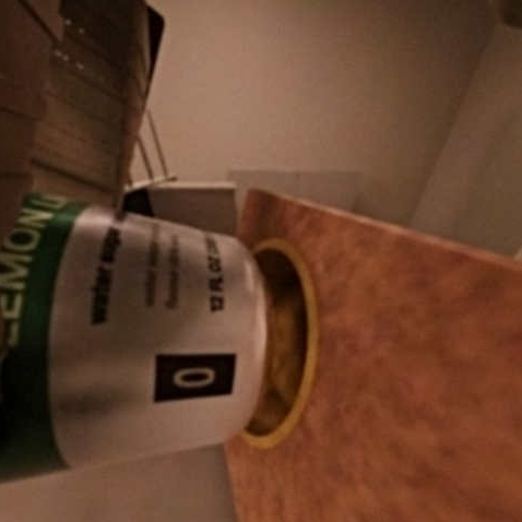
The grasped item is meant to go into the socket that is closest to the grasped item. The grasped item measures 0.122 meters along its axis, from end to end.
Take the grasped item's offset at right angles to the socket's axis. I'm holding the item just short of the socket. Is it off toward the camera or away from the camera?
It's off toward the camera.

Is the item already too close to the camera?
Yes
